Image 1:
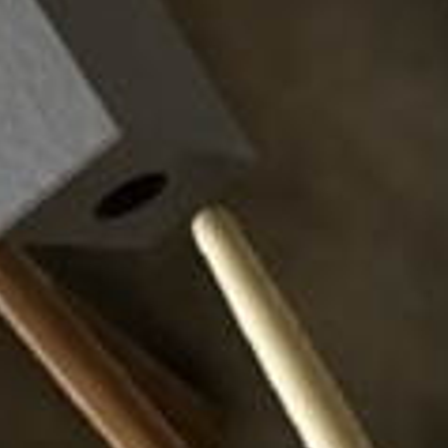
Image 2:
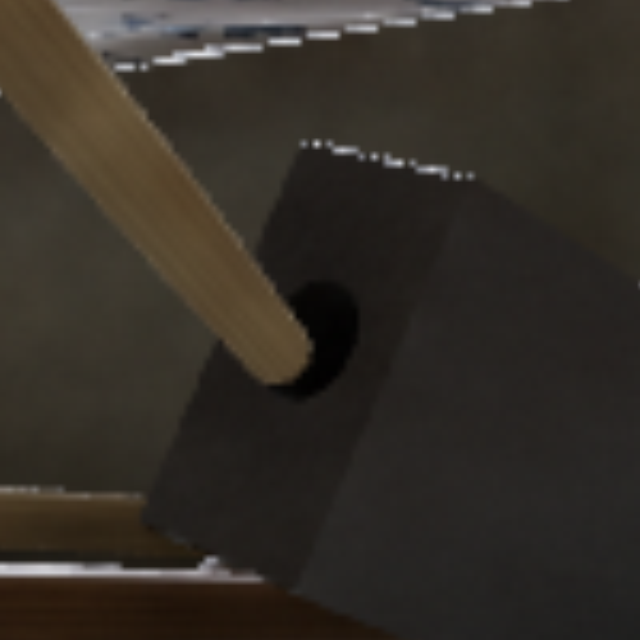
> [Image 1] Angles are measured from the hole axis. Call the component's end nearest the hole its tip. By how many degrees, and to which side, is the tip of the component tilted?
3° to the right
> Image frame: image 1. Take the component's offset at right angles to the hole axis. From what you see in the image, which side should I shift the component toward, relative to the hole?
The left
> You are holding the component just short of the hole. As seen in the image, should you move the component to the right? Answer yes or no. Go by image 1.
No
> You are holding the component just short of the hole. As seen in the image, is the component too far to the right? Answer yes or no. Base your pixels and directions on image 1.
Yes
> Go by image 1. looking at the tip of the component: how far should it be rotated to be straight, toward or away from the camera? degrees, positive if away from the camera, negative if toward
-17°
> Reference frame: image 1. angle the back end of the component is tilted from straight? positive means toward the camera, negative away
+17°
